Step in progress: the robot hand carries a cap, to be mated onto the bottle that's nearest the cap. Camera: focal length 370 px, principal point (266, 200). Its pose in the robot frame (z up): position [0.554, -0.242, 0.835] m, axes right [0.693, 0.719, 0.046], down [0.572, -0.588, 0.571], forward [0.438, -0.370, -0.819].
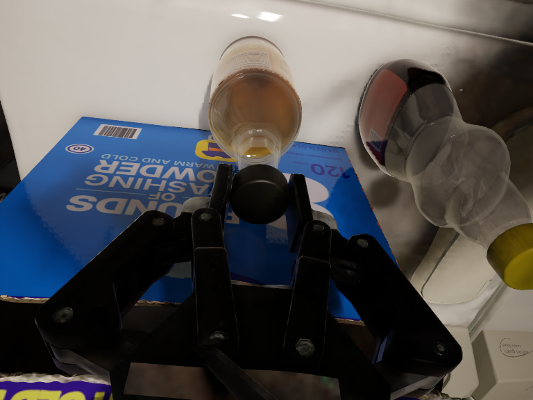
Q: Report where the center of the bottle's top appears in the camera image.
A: (258, 163)
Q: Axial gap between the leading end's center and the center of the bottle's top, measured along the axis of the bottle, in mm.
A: 26 mm
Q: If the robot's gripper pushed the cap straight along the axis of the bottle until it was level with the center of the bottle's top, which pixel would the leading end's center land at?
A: (258, 163)
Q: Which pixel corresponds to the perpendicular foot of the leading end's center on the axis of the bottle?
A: (259, 188)
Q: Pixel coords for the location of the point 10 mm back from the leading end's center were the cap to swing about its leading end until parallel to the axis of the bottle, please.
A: (260, 199)
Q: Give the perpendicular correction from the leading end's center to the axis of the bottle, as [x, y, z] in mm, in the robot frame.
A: [0.1, 0.2, 0.0]
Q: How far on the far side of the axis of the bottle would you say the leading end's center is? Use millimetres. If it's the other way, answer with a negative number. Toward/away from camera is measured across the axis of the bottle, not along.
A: 0
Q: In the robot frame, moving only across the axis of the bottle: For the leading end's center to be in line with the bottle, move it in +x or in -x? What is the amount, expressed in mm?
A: 0 mm
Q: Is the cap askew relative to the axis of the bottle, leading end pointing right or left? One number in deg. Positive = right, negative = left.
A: +1
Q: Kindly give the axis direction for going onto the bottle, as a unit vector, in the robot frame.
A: [0.00, 0.00, -1.00]
